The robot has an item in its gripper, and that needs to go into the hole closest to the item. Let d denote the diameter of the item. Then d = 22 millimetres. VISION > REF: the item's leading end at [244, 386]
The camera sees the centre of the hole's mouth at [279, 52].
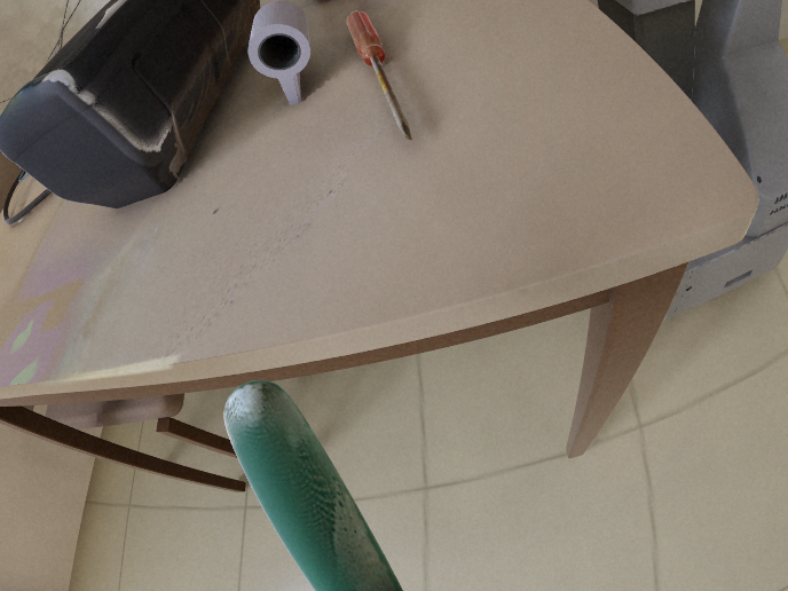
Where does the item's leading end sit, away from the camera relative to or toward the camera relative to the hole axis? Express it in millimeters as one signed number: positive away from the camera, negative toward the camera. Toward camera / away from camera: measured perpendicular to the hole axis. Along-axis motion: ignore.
-5.8
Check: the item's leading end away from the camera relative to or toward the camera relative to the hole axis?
toward
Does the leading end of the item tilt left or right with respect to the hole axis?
left
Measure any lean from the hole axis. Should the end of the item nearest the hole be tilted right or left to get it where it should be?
right
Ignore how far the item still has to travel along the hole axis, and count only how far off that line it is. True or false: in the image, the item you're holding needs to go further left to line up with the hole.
False
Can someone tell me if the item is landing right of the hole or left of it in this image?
It's landing left of it.
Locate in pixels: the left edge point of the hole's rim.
[260, 51]
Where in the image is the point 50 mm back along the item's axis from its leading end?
[331, 539]
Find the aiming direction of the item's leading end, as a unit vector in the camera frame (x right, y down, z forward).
[-0.47, -0.69, 0.55]
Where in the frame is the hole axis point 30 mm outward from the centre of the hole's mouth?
[278, 73]
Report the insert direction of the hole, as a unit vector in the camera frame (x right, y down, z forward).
[-0.01, -0.78, 0.62]
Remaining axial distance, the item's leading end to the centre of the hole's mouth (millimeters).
220.9 mm
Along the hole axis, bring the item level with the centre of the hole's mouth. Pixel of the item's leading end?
[269, 43]
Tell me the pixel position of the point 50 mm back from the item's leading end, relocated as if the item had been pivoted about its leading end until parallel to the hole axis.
[239, 560]
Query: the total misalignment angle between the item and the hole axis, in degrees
28 deg
